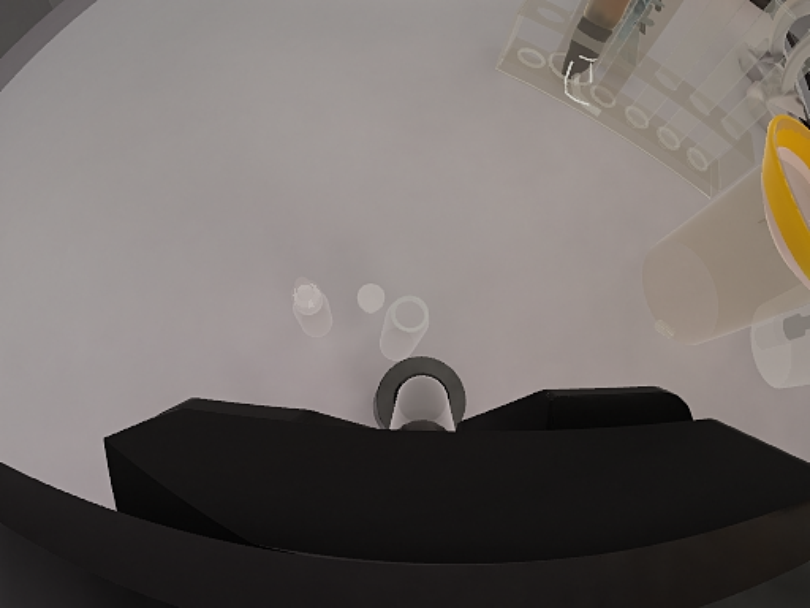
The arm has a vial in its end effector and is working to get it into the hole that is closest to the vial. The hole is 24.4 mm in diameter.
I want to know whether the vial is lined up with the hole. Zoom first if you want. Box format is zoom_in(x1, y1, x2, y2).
zoom_in(330, 310, 490, 470)
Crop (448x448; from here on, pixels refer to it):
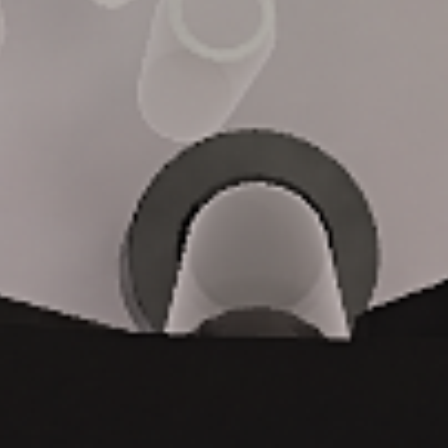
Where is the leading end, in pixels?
(256, 249)
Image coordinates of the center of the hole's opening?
(256, 253)
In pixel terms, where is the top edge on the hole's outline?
(255, 174)
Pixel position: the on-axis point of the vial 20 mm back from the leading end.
(256, 288)
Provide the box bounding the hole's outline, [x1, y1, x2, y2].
[176, 175, 334, 333]
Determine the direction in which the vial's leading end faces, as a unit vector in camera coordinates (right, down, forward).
[0.04, -0.03, 1.00]
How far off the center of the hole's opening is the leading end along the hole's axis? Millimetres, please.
Unclear when looking along the axis: about 0 to 9 mm. A side view would help.
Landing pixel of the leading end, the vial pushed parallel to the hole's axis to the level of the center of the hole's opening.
(253, 250)
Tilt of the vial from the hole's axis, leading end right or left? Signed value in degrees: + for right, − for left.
+8
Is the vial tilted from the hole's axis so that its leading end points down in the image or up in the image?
Up
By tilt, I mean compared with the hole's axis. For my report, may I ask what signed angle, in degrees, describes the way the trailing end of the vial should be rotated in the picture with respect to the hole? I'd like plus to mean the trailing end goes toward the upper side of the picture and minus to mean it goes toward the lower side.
+19°
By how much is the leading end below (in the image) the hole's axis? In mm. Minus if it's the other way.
-0.4
